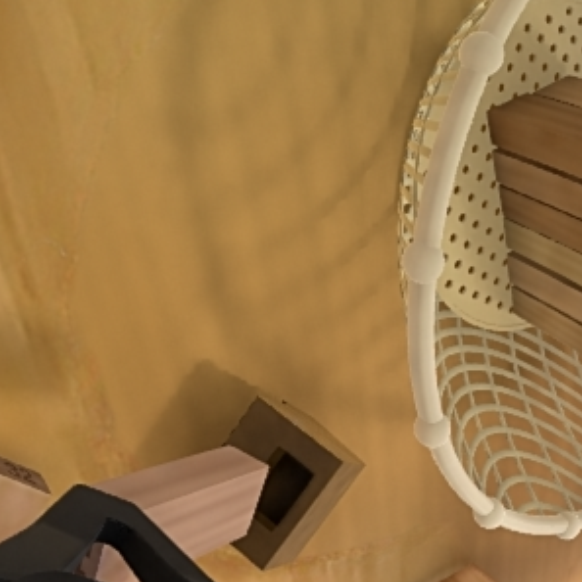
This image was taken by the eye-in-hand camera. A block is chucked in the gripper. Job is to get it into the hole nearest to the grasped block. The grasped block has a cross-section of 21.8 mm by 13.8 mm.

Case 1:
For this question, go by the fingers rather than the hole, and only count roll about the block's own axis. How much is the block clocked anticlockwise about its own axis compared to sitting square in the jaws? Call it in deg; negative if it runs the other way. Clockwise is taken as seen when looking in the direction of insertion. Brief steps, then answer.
Across its leading end, its midline runs from (227, 523) to (249, 455)
Square in the fingers, that would run from (221, 519) to (255, 459)
So it's rolled about 11° anticlockwise
So: 11

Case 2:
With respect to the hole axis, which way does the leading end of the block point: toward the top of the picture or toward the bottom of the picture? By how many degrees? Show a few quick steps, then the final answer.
Leading end at (238, 490)
30 mm back along its center line: (174, 514)
If it were straight, that would be at (195, 491)
The difference has a component of 22.2 px toward the bottom of the picture
At about 4.13 px/mm, that's 22.2 / 4.13 = 5.4 mm
Its tail end leans asin(5.4 / 30) = 10° that way, so its leading end points toward the top of the picture
So: Up, 10°

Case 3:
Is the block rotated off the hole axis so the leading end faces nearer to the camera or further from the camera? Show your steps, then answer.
Leading end at (238, 490)
30 mm back along its center line: (174, 514)
If it were straight, that would be at (195, 491)
The difference has a component of 23.6 px further from the camera
At about 3.78 px/mm, that's 23.6 / 3.78 = 6.2 mm
Its tail end leans asin(6.2 / 30) = 12° that way, so its leading end points nearer to the camera
So: Nearer

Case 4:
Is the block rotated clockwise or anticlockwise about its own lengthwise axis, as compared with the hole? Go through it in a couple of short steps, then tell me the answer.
Across its leading end, its midline runs from (227, 523) to (249, 455)
Matched to the hole, that would run from (220, 519) to (256, 459)
So it's rolled about 12° anticlockwise
So: Anticlockwise
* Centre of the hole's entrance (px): (275, 489)
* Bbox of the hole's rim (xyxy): [236, 444, 315, 533]
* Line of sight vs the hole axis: 18°
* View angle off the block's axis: 34°
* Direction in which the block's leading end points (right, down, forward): [0.55, -0.18, 0.82]
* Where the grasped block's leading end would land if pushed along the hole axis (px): (277, 488)
